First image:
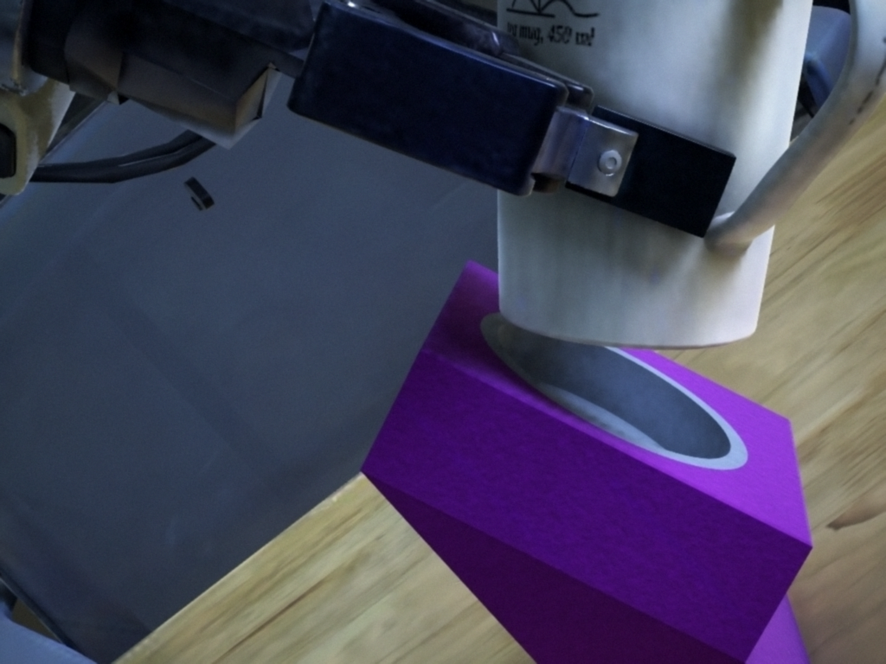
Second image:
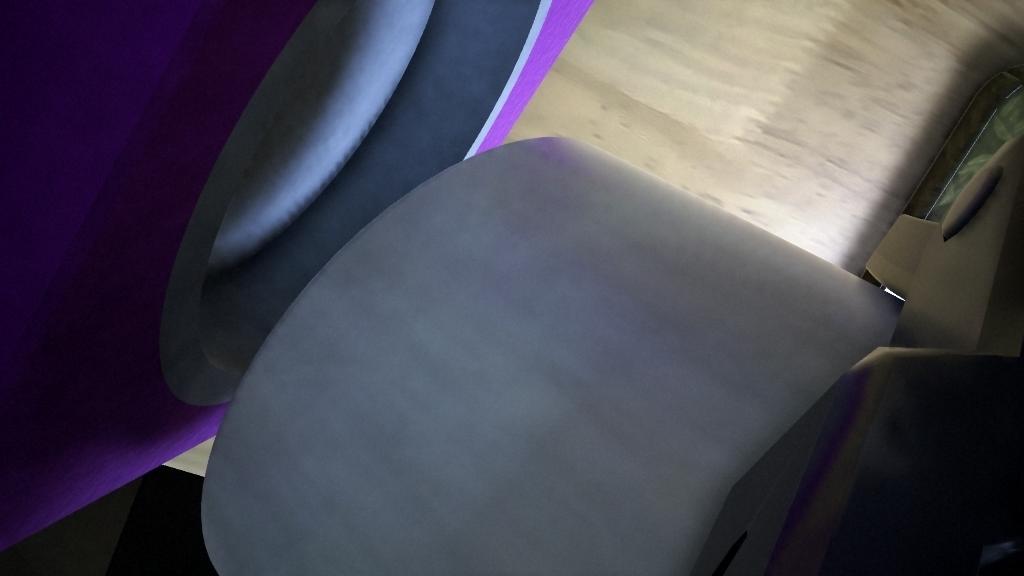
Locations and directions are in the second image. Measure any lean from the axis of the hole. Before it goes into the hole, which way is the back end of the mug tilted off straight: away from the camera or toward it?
The back end is tilted 23° toward the camera.
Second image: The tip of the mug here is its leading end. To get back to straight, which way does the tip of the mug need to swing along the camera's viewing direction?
Toward the camera
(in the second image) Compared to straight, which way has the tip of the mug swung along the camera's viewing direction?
Away from the camera
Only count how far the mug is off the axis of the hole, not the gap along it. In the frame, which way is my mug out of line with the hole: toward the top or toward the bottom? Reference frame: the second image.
bottom
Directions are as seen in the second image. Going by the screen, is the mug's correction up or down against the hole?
The correction is up on the screen.
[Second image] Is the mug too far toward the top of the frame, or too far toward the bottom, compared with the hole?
Too far toward the bottom
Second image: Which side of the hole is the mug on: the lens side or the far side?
the lens side
